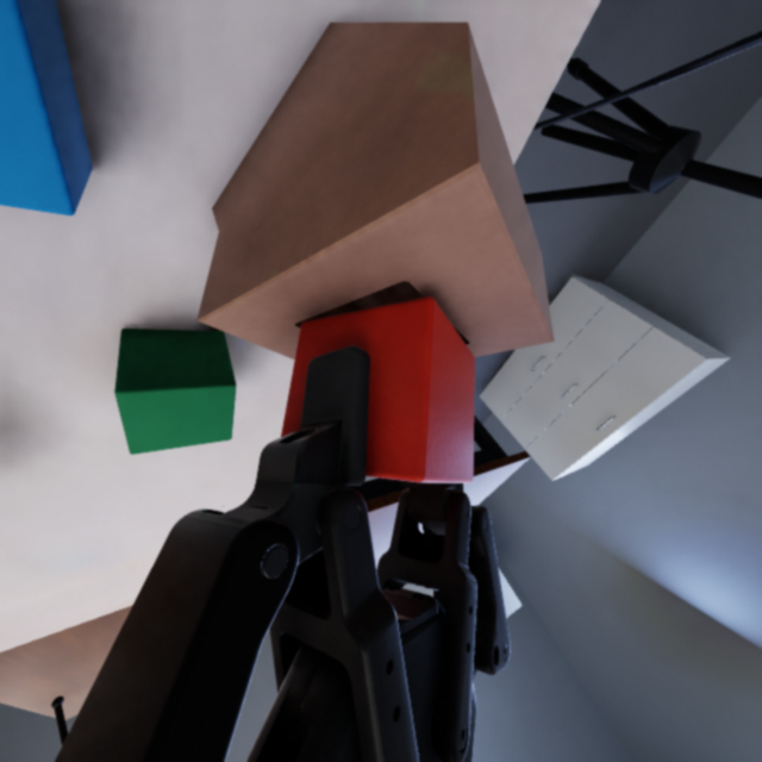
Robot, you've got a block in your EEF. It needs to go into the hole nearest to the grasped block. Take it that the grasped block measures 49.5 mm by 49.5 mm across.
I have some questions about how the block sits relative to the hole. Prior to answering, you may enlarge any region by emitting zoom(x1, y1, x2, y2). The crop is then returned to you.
zoom(280, 210, 600, 530)
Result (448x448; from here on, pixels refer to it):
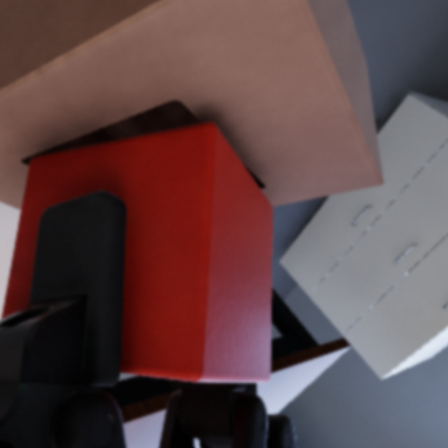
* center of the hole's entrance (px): [147, 174]
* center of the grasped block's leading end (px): [159, 181]
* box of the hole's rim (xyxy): [18, 98, 267, 218]
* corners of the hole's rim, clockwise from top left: [18, 160], [177, 98], [267, 187], [130, 218]
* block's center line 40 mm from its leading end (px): [146, 331]
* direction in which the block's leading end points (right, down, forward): [0.10, -0.96, 0.27]
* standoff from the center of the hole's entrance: 3.9 mm
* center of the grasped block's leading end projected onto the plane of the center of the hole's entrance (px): [160, 169]
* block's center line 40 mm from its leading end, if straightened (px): [155, 331]

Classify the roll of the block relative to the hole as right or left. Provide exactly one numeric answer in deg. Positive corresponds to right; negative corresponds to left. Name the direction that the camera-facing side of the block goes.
6.5

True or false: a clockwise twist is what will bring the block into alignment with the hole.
False

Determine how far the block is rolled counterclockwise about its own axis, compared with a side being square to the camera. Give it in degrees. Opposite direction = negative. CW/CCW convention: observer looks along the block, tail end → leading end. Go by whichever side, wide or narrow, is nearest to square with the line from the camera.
29.4

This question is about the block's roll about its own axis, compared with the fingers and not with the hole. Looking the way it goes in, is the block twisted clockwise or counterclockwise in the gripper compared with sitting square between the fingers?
It's twisted clockwise in the gripper.

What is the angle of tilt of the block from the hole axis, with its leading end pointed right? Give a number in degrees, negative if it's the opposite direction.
3.3

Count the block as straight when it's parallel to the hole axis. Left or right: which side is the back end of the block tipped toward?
Left

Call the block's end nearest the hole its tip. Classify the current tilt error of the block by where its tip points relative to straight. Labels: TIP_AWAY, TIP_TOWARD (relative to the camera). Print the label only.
TIP_TOWARD

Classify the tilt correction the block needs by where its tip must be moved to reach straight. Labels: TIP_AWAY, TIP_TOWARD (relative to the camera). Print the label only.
TIP_AWAY

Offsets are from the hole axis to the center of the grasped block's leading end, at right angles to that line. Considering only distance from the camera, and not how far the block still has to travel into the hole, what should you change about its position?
Move it farther from the camera

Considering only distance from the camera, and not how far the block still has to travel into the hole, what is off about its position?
It is too close to the camera
